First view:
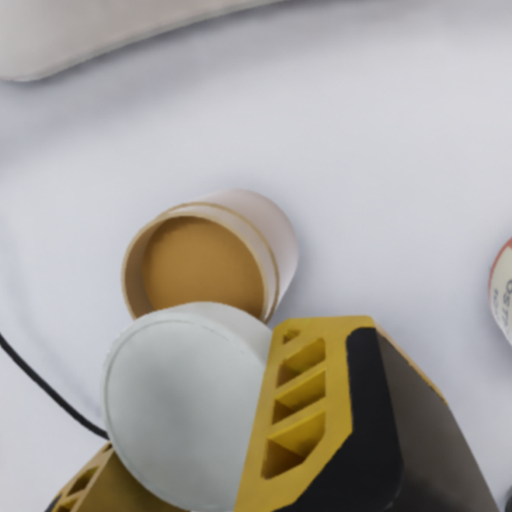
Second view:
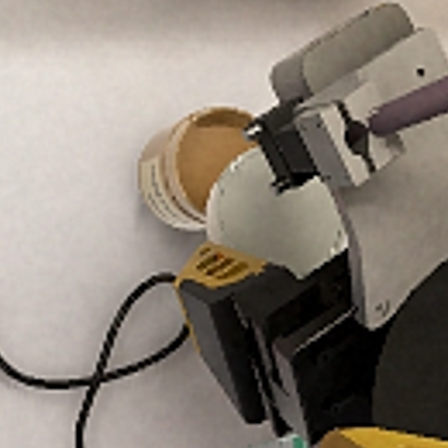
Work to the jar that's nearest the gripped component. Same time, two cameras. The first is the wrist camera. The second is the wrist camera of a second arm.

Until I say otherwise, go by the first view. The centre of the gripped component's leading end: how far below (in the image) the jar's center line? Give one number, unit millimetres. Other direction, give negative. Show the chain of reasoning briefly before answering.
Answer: Leading end at (210, 401), jar at (190, 289)
Gap along the axis ≈ 23.5 mm
Pushed straight on, it lands at (234, 362)
Its miss has a component of 66.8 px toward the bottom of the picture
Scale that way ≈ 2.97 px/mm
Offset = 66.8 / 2.97 = 22.5 mm
So: 22.5
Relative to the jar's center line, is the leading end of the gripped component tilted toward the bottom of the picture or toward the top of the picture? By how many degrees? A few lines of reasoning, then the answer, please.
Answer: Leading end at (210, 401)
10 mm back along its center line: (192, 413)
If it were straight, that would be at (198, 421)
The difference has a component of 6.1 px toward the top of the picture
At about 3.2 px/mm, that's 6.1 / 3.2 = 1.9 mm
Its rear end leans asin(1.9 / 10) = 11° that way, so its leading end points toward the bottom of the picture
So: 11° down
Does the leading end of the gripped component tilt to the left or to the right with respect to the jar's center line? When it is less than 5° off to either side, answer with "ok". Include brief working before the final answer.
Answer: Leading end at (210, 401)
10 mm back along its center line: (192, 413)
If it were straight, that would be at (198, 421)
The difference has a component of 6.3 px to the left
At about 3.79 px/mm, that's 6.3 / 3.79 = 1.7 mm
Its rear end leans asin(1.7 / 10) = 10° that way, so its leading end points to the right
So: right
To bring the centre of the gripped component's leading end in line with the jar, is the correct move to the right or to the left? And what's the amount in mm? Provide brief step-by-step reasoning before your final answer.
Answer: Leading end at (210, 401), jar at (190, 289)
Gap along the axis ≈ 23.5 mm
Pushed straight on, it lands at (234, 362)
Its miss has a component of 44.3 px to the right
Scale that way ≈ 3.1 px/mm
Offset = 44.3 / 3.1 = 14.3 mm
So: 14.3 mm left
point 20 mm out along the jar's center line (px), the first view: (163, 313)
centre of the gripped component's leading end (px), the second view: (271, 222)
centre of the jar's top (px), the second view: (227, 164)
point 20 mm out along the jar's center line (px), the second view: (245, 159)
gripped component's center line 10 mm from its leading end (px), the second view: (278, 215)
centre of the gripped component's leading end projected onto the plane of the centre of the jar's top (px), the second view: (249, 224)
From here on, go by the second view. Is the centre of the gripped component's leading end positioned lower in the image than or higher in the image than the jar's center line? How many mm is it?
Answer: 26.2 mm lower
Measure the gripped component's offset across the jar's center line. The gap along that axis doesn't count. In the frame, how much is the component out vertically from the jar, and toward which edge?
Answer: 26.2 mm, toward the bottom edge
